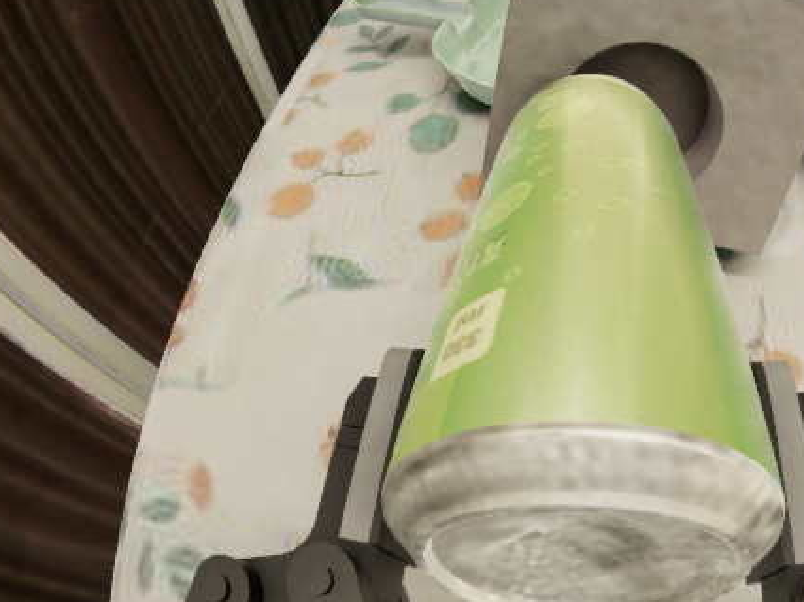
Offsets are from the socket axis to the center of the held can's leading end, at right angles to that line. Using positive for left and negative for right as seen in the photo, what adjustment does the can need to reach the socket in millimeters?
-18 mm
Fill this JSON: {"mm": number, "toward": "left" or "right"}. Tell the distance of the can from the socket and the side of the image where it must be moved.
{"mm": 18, "toward": "right"}
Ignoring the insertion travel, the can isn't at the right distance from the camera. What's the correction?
Bring it closer to the camera.
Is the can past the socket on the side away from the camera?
Yes
